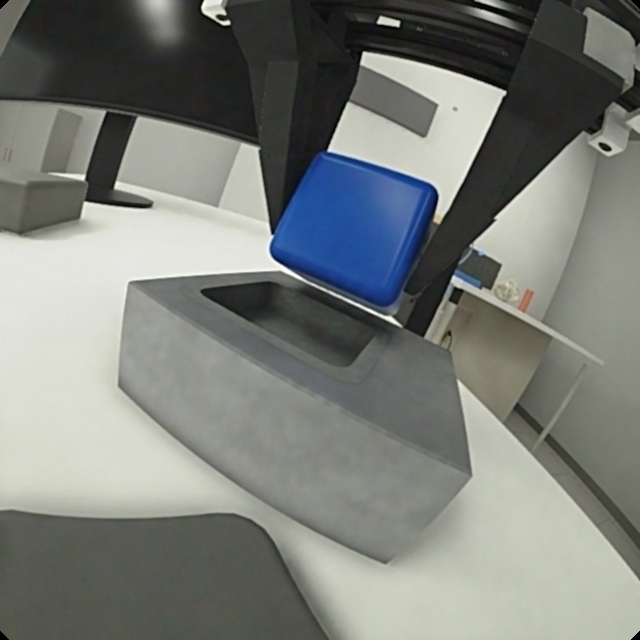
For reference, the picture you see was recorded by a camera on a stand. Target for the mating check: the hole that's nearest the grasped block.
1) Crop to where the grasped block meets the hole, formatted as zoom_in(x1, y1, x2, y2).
zoom_in(110, 120, 430, 440)
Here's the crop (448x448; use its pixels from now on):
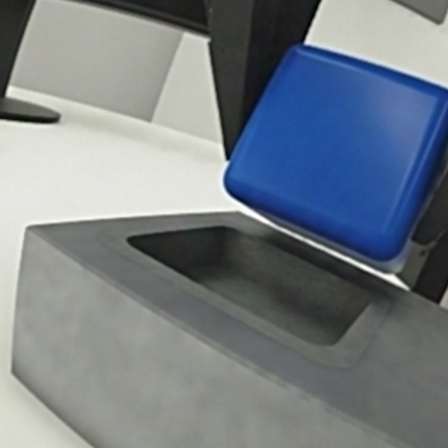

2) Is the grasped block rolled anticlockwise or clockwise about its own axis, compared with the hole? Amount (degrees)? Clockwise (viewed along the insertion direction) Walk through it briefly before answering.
Across its lower end, its midline runs from (247, 210) to (391, 274)
Matched to the hole, that would run from (247, 210) to (391, 274)
So it's rolled about 0°
Answer: 0°

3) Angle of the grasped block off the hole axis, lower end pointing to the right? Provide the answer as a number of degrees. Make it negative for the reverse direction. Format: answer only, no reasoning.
-3

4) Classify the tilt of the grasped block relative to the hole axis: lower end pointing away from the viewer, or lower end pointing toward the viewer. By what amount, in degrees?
14° toward

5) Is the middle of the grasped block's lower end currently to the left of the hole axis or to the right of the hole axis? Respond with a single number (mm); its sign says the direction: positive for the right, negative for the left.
8.2

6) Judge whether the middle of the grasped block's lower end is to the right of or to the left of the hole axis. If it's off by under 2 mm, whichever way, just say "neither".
Right

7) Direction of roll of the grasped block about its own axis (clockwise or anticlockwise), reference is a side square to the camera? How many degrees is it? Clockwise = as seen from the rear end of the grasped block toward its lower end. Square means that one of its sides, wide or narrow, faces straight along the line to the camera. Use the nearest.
14° clockwise

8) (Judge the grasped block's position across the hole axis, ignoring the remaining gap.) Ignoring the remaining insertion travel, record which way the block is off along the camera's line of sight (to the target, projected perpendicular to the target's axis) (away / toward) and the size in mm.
Away, 18.5 mm

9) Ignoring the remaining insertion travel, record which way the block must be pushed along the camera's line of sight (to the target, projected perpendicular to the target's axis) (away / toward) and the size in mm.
Toward, 18.5 mm
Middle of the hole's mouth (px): (263, 270)
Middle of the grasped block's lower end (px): (316, 240)
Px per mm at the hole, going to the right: 5.0
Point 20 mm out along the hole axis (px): (299, 175)
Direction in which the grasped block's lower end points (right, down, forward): [-0.42, 0.91, 0.05]
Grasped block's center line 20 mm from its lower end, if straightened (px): (348, 161)
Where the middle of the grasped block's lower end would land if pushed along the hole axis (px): (307, 262)
